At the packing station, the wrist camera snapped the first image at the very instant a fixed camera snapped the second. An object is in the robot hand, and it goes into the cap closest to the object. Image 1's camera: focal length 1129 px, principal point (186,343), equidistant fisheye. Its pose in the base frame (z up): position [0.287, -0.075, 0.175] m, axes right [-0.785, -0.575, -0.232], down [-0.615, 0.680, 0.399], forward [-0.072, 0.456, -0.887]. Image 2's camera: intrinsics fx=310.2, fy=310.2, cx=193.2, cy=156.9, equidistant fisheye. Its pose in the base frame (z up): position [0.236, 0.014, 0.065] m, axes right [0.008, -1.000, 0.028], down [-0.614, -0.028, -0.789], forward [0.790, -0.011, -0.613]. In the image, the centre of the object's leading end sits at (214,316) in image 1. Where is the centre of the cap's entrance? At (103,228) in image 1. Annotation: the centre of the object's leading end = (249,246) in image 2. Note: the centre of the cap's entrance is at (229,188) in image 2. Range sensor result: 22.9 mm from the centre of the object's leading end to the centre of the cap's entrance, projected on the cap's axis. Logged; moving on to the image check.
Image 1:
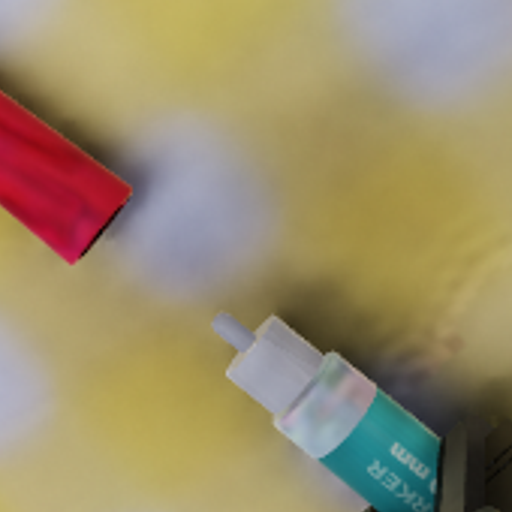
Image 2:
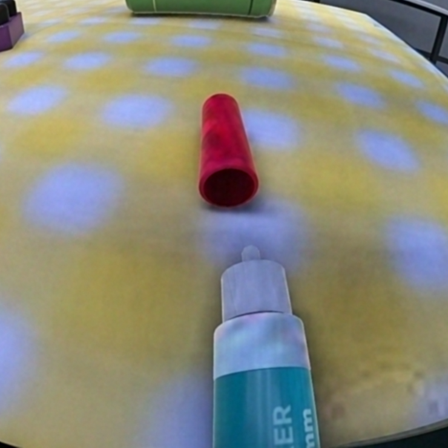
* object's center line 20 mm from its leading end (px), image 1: (310,394)
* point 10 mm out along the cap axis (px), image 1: (151,265)
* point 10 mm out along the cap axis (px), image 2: (232,216)
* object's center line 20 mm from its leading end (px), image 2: (259,338)
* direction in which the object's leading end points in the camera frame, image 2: [0.02, -0.61, 0.79]
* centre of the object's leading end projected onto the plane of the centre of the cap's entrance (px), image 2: (239,174)
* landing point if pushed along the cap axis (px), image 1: (101,227)

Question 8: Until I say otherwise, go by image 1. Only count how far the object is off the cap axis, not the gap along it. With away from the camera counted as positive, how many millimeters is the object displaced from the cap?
-5.3 mm

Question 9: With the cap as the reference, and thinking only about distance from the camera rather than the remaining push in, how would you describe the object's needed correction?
Further from the camera

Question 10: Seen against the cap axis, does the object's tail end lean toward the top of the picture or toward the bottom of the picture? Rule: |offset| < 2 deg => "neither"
neither
